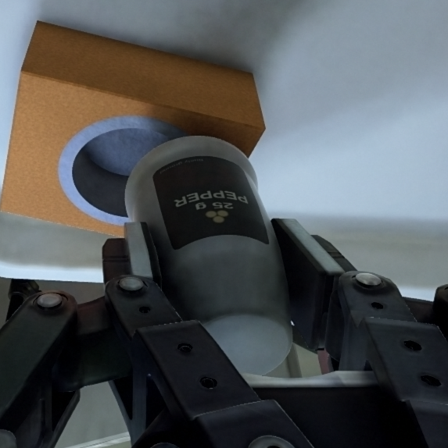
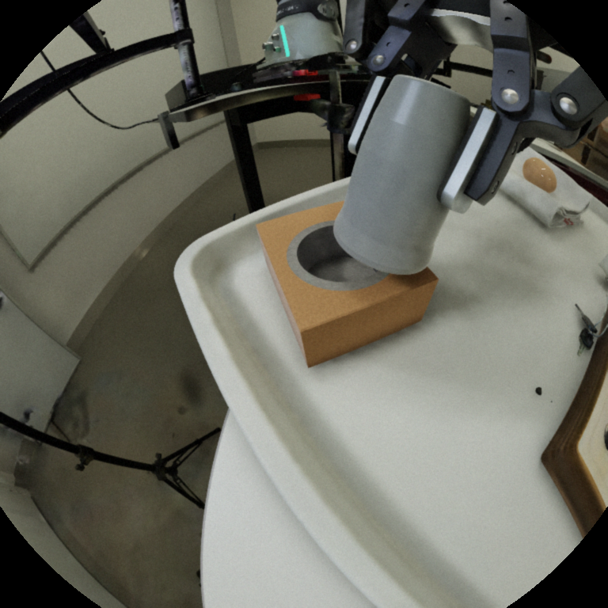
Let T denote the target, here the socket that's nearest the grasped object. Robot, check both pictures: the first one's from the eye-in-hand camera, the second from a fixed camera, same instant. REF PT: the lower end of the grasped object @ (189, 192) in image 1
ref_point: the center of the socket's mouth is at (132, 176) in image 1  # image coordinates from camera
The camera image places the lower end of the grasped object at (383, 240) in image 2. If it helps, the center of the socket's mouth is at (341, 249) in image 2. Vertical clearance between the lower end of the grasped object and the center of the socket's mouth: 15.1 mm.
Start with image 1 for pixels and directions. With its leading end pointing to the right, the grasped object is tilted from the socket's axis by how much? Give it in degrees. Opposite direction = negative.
-6
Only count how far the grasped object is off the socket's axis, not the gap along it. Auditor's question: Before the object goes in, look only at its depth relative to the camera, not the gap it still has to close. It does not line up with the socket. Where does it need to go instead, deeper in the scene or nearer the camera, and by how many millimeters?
Deeper in the scene, 6 mm
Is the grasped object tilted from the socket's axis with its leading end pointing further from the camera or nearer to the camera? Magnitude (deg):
10 degrees further
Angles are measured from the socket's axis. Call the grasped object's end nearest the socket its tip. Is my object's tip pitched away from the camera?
Yes.
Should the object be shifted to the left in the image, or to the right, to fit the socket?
It should be shifted to the left.
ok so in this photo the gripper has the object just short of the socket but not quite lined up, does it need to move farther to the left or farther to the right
farther to the left
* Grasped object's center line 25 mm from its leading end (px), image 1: (202, 236)
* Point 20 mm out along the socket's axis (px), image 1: (130, 213)
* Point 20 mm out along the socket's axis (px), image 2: (341, 217)
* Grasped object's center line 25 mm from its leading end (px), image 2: (400, 191)
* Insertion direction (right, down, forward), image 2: [0.10, 0.62, 0.78]
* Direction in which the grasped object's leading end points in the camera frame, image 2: [-0.10, 0.63, 0.77]
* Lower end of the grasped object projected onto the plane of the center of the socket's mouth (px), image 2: (379, 264)
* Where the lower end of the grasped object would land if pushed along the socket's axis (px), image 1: (187, 164)
